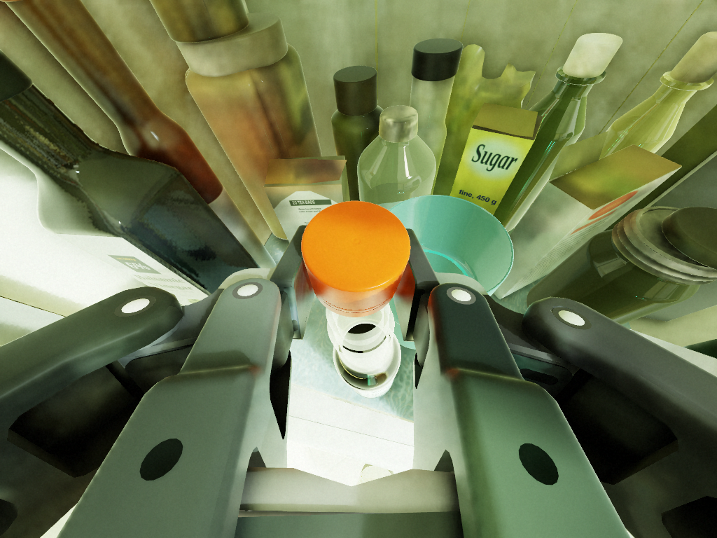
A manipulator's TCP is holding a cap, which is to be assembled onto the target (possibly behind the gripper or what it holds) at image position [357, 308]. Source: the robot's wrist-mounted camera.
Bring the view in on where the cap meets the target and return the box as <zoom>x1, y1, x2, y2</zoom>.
<zoom>230, 170, 440, 380</zoom>
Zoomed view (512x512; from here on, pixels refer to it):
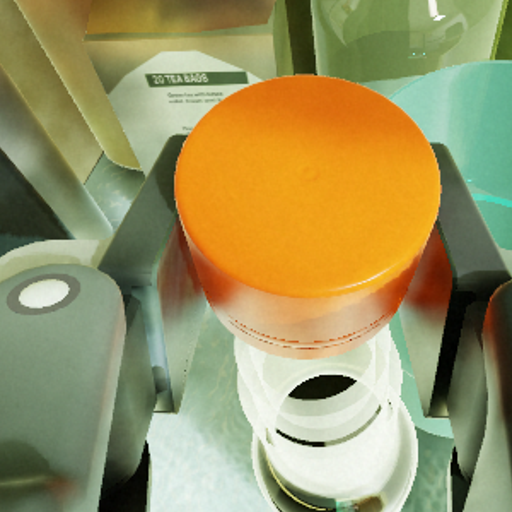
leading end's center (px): x=305, y=257
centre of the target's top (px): x=311, y=337
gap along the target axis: 14.3 mm
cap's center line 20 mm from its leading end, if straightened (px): x=290, y=172
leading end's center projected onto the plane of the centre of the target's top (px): x=312, y=300
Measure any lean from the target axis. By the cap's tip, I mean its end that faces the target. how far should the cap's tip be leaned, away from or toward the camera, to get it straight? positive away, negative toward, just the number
-5°
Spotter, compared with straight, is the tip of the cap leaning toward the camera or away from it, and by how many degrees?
Away from the camera, 5°
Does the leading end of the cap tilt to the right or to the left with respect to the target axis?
left
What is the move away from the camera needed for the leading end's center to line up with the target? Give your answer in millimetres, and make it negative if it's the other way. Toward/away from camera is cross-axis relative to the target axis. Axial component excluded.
-6.7
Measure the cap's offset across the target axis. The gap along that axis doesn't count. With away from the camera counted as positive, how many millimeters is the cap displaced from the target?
6.7 mm
